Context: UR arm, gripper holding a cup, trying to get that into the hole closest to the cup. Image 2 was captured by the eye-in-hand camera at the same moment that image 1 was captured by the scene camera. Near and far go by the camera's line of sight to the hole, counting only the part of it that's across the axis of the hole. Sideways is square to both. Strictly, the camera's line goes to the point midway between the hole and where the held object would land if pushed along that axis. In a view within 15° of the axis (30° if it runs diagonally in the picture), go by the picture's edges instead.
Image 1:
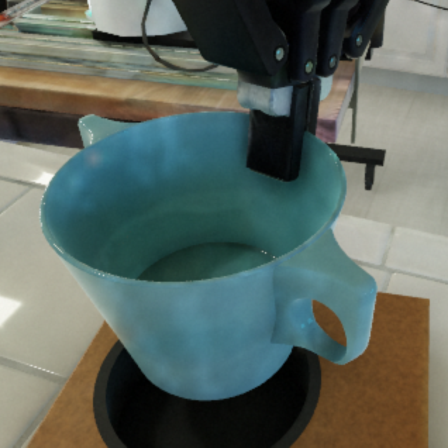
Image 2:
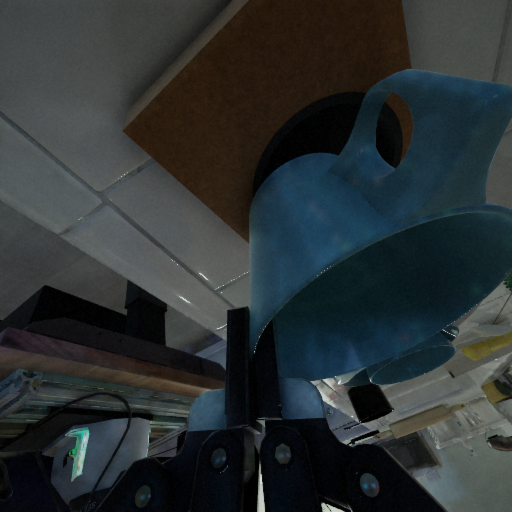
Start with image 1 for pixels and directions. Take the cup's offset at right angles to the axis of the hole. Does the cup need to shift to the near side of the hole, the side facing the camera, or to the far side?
near
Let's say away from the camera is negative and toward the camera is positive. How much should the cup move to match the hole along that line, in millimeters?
+17.2 mm
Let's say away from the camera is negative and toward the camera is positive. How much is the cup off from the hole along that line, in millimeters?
-17.2 mm
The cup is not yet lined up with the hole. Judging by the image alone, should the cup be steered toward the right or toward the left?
Toward the left
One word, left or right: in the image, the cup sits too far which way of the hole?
right
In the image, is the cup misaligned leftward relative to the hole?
No
